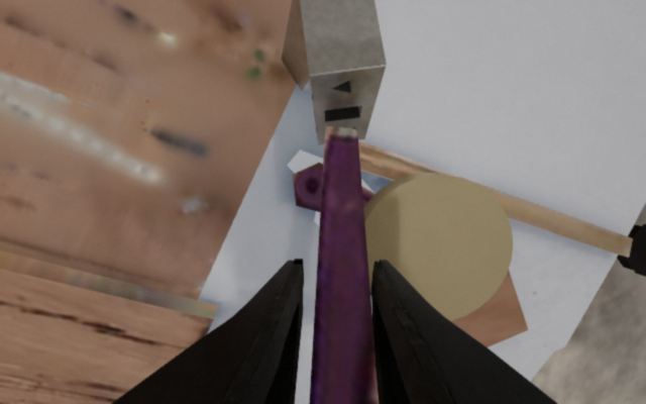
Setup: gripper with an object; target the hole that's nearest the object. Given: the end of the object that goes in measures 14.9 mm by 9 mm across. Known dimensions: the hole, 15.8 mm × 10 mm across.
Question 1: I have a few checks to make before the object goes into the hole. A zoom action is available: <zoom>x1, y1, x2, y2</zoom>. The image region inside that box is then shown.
<zoom>220, 80, 410, 270</zoom>
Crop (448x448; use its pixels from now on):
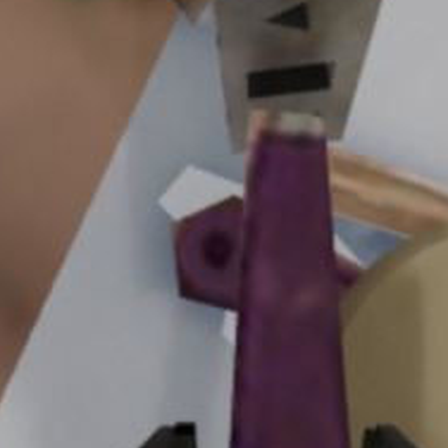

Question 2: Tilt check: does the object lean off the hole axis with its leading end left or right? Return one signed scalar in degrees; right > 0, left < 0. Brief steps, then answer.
Leading end at (284, 126)
50 mm back along its center line: (286, 383)
If it were straight, that would be at (322, 391)
The difference has a component of 32.6 px left
At about 5.99 px/mm, that's 32.6 / 5.99 = 5.4 mm
Its rear end leans asin(5.4 / 50) = 6° that way, so its leading end points right
=> +6

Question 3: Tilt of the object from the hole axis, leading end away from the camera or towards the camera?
Away

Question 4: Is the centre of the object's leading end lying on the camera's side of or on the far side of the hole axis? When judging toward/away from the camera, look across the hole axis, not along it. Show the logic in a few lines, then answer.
Leading end at (284, 126), hole at (290, 80)
Gap along the axis ≈ 6.3 mm
Pushed straight in, it lands at (279, 95)
Its miss has a component of 12.9 px away from the camera
Scale that way ≈ 2.54 px/mm
Offset = 12.9 / 2.54 = 5.1 mm
=> Far side

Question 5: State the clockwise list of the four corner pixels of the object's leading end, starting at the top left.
(249, 109), (324, 112), (316, 142), (246, 138)

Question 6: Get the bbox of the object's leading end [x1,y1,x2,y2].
[246, 109, 324, 142]

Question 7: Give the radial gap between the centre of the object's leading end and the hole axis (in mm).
5.6 mm
